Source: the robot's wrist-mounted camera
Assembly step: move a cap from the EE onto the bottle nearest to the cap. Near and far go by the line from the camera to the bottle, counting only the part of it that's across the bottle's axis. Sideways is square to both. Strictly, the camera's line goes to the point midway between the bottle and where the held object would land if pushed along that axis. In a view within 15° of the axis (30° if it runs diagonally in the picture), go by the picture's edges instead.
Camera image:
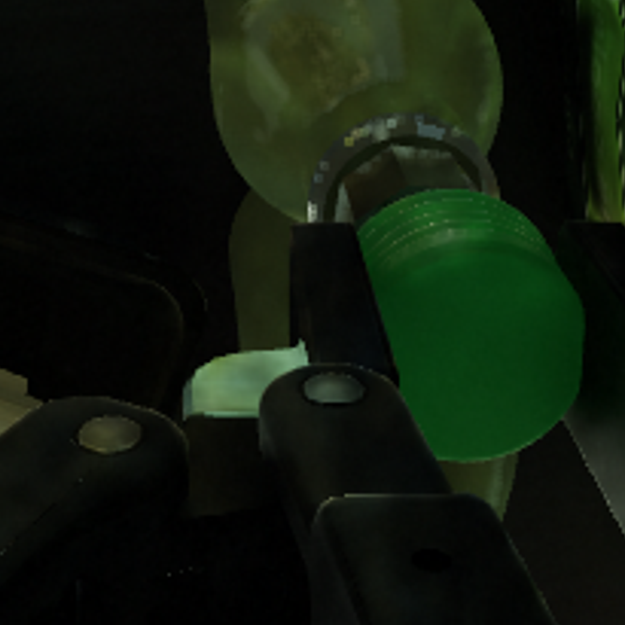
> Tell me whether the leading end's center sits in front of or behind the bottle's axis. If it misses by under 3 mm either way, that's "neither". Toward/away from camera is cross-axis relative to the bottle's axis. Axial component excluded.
neither
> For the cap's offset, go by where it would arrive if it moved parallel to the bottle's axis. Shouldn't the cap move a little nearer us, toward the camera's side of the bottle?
No
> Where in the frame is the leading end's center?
(441, 289)
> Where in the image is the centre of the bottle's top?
(425, 260)
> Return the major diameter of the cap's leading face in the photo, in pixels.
220
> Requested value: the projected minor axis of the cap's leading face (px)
201
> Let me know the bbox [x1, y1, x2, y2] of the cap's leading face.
[332, 185, 550, 390]
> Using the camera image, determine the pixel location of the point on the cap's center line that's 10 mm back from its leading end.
(458, 325)
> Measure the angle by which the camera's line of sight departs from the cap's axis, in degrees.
24.9
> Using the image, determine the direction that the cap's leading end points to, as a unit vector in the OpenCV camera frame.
[-0.04, -0.24, 0.97]
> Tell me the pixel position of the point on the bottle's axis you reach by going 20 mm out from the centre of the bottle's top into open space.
(455, 334)
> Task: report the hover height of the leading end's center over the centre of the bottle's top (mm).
12.1
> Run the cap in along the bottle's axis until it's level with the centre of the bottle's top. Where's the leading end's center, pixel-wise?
(424, 247)
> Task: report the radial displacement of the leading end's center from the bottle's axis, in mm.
1.8
